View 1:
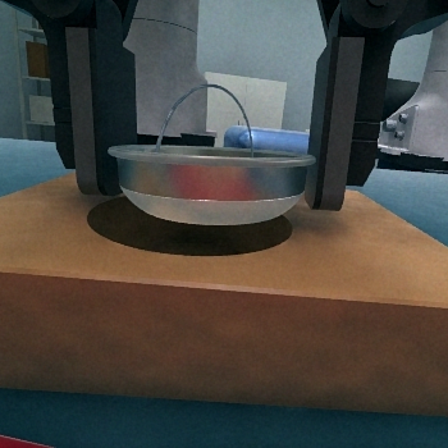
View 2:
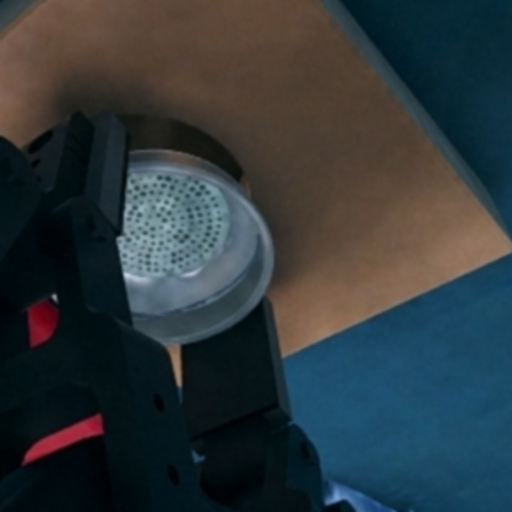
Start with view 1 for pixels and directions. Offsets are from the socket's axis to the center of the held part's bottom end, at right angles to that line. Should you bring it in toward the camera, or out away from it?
In toward the camera
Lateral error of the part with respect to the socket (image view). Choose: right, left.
Right
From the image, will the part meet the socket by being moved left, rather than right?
Yes
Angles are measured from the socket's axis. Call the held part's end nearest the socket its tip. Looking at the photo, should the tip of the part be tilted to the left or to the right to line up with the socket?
To the left.
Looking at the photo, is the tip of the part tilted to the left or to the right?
To the right.
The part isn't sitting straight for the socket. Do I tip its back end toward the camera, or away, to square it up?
Toward
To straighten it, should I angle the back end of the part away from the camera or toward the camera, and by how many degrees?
Toward the camera, 4 degrees
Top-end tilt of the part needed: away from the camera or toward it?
The top end needs tilting 4° toward the camera.
